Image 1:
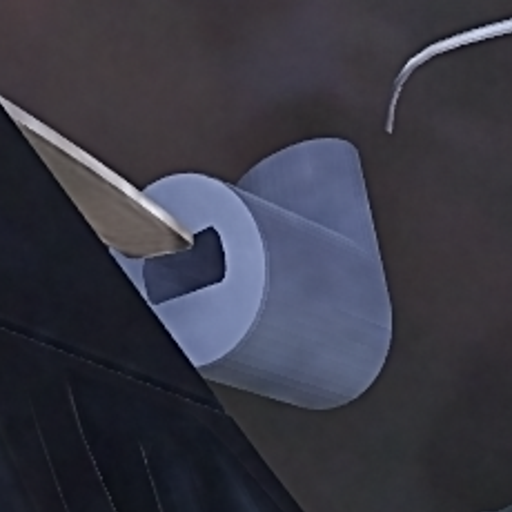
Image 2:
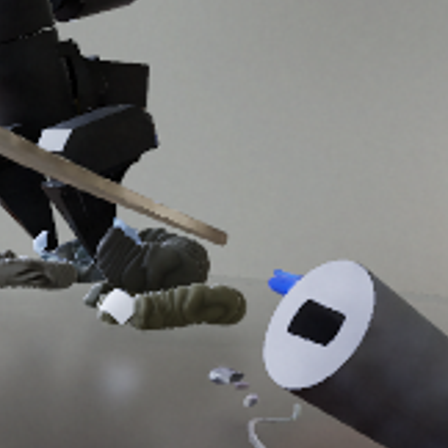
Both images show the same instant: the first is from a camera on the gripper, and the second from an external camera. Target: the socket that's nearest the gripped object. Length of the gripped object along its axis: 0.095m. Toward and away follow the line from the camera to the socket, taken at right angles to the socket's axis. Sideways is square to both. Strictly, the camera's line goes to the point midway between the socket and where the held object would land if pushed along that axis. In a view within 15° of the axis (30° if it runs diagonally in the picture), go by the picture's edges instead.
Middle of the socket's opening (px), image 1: (184, 268)
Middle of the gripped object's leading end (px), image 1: (171, 249)
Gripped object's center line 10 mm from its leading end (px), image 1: (106, 208)
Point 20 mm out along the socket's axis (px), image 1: (67, 224)
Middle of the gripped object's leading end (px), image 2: (227, 241)
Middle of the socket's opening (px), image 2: (316, 322)
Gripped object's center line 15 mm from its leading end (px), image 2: (112, 187)
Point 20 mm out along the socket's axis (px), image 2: (185, 232)
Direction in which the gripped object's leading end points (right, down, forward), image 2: [0.72, 0.28, 0.64]
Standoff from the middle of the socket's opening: 12.5 mm
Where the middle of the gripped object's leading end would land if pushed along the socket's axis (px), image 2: (301, 294)
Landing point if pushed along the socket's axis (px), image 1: (240, 275)

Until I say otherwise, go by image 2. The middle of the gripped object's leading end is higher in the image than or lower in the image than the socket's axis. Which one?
Higher

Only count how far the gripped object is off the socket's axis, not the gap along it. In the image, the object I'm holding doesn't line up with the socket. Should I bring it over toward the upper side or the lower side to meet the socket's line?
lower

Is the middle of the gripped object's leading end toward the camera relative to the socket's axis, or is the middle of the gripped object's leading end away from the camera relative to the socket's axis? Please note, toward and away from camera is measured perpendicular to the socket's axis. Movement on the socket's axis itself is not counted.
Away

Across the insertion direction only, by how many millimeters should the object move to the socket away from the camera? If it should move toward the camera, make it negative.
-5.6 mm

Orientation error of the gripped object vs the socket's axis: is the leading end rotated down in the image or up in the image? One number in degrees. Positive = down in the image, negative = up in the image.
-8

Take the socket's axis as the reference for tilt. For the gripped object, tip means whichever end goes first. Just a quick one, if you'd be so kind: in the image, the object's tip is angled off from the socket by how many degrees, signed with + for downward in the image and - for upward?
-8°

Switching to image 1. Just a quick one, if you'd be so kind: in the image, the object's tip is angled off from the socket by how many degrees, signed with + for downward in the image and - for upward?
+7°

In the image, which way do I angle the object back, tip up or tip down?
Tip up

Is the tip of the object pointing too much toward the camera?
Yes

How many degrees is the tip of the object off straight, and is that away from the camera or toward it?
5°, toward the camera
